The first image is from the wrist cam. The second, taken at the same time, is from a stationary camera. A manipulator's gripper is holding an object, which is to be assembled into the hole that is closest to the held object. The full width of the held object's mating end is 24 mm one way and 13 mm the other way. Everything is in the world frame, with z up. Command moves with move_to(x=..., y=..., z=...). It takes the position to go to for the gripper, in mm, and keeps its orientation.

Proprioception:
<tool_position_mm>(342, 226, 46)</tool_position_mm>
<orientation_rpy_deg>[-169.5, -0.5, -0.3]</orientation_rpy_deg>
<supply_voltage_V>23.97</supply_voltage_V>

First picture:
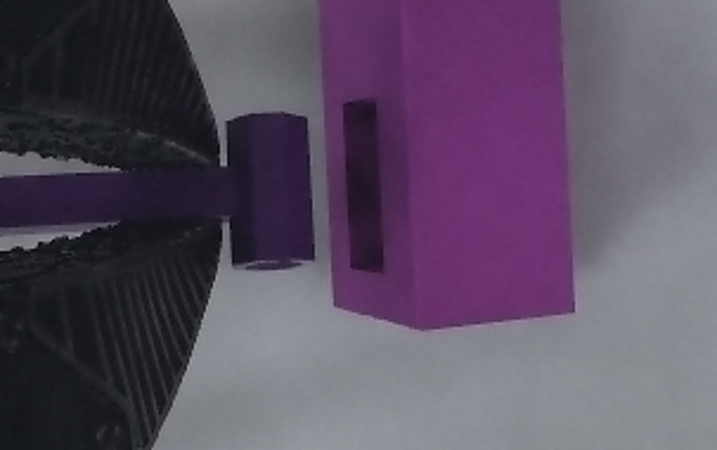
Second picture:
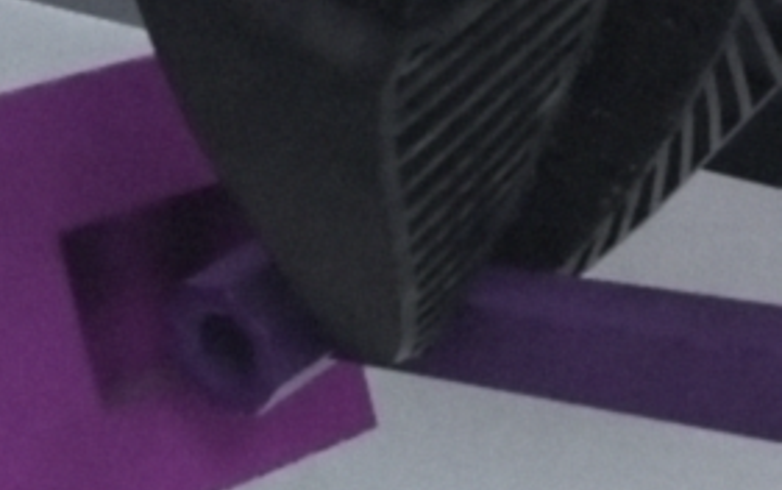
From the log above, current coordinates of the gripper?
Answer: (342, 226, 46)
